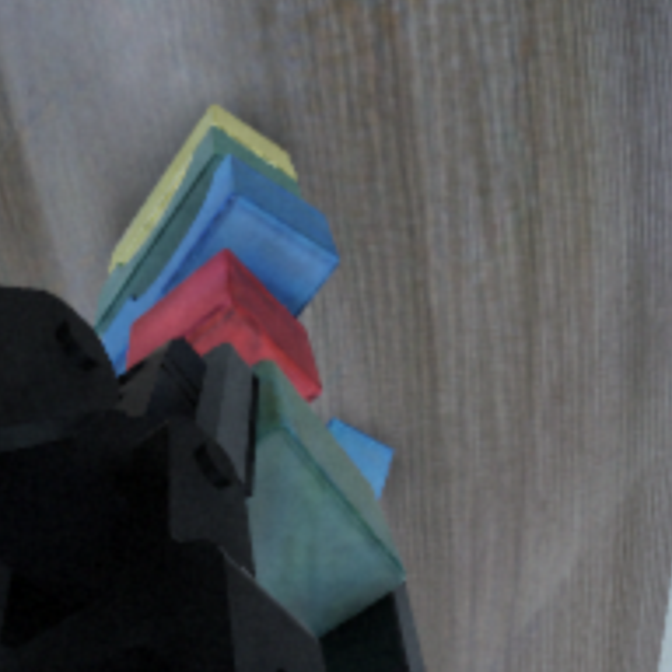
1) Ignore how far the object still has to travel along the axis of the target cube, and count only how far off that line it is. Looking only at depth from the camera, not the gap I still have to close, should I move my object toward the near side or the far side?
Toward the far side.

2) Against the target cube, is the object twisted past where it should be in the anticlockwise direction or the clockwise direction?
clockwise

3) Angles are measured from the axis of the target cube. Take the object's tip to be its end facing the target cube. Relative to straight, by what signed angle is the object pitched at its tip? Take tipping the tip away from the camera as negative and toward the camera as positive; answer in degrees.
-11°

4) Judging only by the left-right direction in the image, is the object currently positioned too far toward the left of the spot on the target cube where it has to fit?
No

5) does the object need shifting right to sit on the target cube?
no

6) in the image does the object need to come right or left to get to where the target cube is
left
